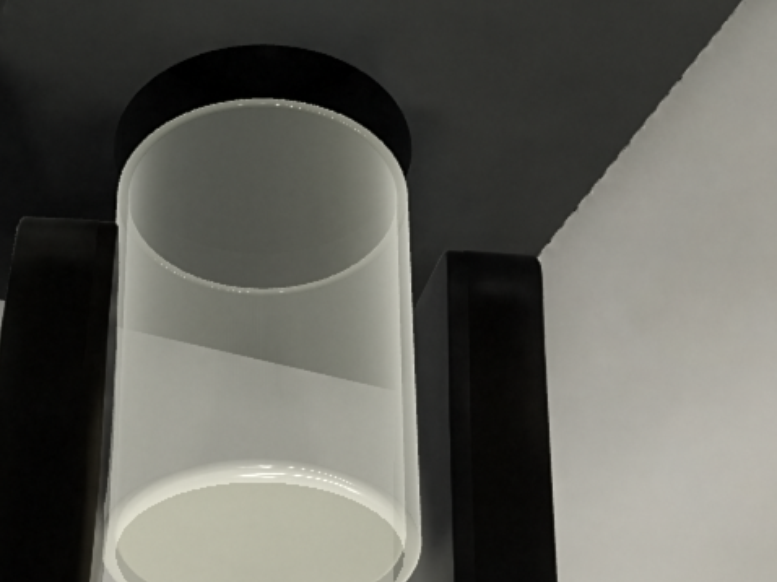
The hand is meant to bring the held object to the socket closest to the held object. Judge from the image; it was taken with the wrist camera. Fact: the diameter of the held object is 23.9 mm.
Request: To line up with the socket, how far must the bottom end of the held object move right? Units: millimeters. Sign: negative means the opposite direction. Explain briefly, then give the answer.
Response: Leading end at (262,201), socket at (262,156)
Gap along the axis ≈ 2.9 mm
Pushed straight in, it lands at (262,176)
Its miss has a component of 0.1 px left
Scale that way ≈ 11.95 px/mm
Offset = 0.1 / 11.95 = 0.0 mm
Answer: 0.0
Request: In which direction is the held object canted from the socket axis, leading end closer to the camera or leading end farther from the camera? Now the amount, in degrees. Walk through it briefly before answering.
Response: Leading end at (262,201)
30 mm back along its center line: (261,519)
If it were straight, that would be at (262,520)
The difference has a component of 1.3 px closer to the camera
At about 7.5 px/mm, that's 1.3 / 7.5 = 0.2 mm
Its back end leans asin(0.2 / 30) = 0° that way
Answer: 0°
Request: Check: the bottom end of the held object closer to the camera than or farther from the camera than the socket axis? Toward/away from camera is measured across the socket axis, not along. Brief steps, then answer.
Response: Leading end at (262,201), socket at (262,156)
Gap along the axis ≈ 2.9 mm
Pushed straight in, it lands at (262,176)
Its miss has a component of 19.4 px farther from the camera
Scale that way ≈ 8.3 px/mm
Offset = 19.4 / 8.3 = 2.3 mm
Answer: farther
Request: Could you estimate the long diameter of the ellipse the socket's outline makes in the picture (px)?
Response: 298
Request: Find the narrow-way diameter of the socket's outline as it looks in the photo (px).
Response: 208
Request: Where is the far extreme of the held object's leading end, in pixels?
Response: (262,293)
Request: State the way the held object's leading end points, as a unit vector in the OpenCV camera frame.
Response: [0.01, -0.73, 0.68]
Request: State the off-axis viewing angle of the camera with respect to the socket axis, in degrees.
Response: 46
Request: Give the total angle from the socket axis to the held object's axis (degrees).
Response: 0
